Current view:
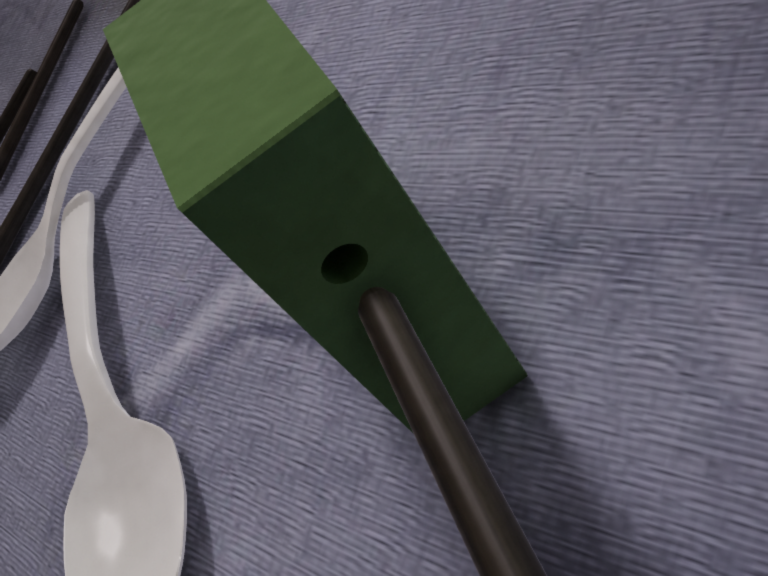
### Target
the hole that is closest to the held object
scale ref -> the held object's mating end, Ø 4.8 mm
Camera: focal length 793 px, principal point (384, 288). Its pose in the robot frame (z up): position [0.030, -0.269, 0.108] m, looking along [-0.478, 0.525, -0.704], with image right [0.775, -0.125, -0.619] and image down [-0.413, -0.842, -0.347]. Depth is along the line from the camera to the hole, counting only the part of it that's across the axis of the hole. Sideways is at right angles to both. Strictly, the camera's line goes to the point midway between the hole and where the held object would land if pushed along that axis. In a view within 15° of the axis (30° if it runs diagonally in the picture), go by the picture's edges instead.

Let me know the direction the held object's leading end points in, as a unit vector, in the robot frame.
[-0.32, 0.95, -0.05]

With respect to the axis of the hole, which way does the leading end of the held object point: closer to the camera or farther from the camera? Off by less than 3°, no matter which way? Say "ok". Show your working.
Leading end at (373, 297)
30 mm back along its center line: (493, 536)
If it were straight, that would be at (517, 527)
The difference has a component of 4.3 px closer to the camera
At about 4.99 px/mm, that's 4.3 / 4.99 = 0.9 mm
Its back end leans asin(0.9 / 30) = 2° that way, so its leading end points farther from the camera
So: ok

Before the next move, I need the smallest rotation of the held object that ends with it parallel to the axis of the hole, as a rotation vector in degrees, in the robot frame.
[3, 1, 3]

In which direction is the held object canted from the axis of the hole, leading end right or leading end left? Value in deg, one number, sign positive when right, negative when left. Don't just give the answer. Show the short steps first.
Leading end at (373, 297)
30 mm back along its center line: (493, 536)
If it were straight, that would be at (517, 527)
The difference has a component of 25.2 px left
At about 12.15 px/mm, that's 25.2 / 12.15 = 2.1 mm
Its back end leans asin(2.1 / 30) = 4° that way, so its leading end points right
So: 4

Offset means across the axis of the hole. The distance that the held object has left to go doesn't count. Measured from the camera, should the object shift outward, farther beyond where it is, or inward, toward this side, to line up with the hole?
Outward

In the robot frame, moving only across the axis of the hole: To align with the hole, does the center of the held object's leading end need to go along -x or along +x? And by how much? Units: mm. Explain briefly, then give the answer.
Move right ≈ -0.7 mm, along [0.87, 0.35, -0.36]
Move farther from the camera ≈ 2.5 mm, along [-0.33, -0.13, -0.93]
x: -0.7 × 0.87 + 2.5 × -0.33 = -1.4 mm
So: -x, 1.4 mm

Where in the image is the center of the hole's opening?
(344, 264)

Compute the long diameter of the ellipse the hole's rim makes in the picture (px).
51 px

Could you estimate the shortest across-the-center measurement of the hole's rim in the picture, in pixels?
36 px

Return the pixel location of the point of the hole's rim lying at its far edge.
(354, 278)

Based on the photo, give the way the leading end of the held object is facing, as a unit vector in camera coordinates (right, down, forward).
[-0.34, -0.64, 0.69]

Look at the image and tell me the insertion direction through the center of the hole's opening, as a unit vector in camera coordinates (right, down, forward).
[-0.41, -0.63, 0.67]

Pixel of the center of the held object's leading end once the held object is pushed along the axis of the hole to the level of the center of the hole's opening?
(342, 248)

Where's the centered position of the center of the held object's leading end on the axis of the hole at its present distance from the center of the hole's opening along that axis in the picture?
(375, 313)
